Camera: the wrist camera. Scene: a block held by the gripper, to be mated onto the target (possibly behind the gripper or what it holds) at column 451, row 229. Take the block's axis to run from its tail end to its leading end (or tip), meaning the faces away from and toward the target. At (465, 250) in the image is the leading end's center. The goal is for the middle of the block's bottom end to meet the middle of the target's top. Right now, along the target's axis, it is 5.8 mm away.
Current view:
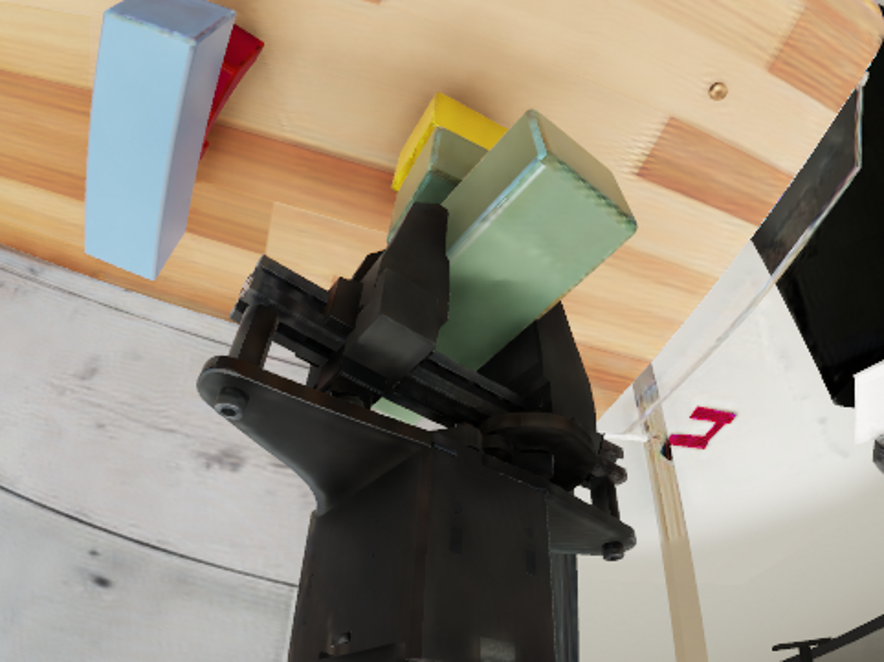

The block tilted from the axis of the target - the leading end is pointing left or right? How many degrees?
Left, 3°
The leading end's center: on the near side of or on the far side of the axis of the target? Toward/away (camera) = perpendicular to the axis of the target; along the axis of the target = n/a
Far side
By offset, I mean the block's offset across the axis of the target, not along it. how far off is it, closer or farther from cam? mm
farther, 2.9 mm
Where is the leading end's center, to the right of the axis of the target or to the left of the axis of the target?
Right
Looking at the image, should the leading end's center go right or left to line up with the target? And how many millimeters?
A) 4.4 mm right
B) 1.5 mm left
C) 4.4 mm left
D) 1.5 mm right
C
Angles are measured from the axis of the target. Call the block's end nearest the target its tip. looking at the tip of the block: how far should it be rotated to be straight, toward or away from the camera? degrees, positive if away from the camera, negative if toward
-4°
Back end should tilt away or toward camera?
away
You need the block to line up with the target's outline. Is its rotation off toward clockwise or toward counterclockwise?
It's off toward clockwise.
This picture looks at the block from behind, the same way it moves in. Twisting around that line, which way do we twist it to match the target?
Counterclockwise.
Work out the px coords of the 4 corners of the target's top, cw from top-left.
(423, 168), (522, 210), (475, 282), (384, 248)
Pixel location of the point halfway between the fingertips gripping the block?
(465, 269)
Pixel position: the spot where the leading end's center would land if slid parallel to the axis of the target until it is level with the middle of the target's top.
(465, 238)
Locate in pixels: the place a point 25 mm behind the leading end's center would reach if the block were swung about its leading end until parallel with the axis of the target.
(462, 313)
